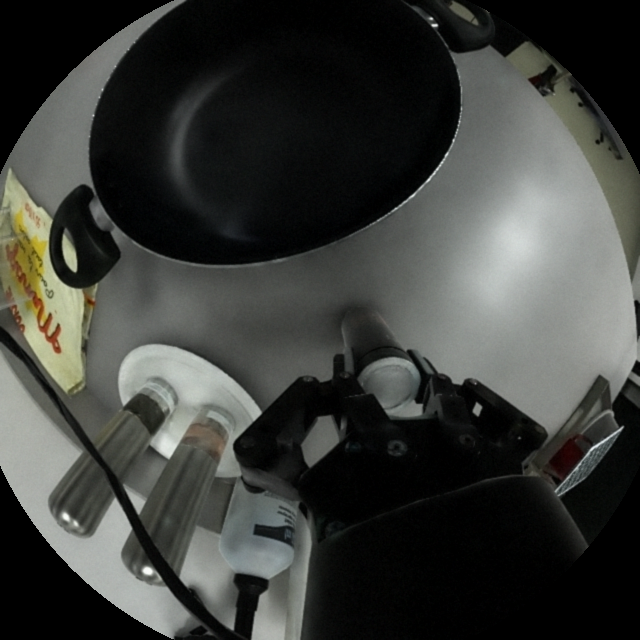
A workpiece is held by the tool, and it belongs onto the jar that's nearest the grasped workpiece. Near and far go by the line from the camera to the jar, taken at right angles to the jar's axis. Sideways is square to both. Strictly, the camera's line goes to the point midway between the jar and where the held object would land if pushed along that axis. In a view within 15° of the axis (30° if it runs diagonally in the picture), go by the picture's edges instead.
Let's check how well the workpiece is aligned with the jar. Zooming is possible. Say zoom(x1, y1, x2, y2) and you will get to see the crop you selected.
zoom(310, 310, 440, 440)
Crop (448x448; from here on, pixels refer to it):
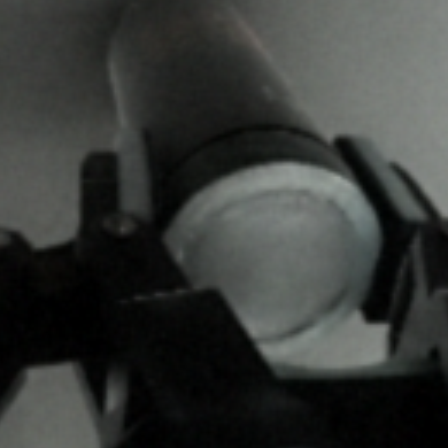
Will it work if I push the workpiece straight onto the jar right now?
Yes. It's lined up and straight, so slide it straight on.
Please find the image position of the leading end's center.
(254, 231)
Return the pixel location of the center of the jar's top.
(253, 222)
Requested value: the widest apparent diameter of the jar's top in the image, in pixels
216 px
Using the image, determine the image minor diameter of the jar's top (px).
174 px
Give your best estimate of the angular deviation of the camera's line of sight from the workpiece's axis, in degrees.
34.7 degrees
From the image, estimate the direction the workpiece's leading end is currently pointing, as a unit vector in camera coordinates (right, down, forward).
[0.03, -0.32, 0.95]
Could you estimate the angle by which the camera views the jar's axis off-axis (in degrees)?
35.1 degrees
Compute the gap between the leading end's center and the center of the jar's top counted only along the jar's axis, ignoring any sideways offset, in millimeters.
3 mm
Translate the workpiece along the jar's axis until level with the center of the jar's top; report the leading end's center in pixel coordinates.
(251, 222)
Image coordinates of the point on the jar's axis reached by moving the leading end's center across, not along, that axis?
(257, 231)
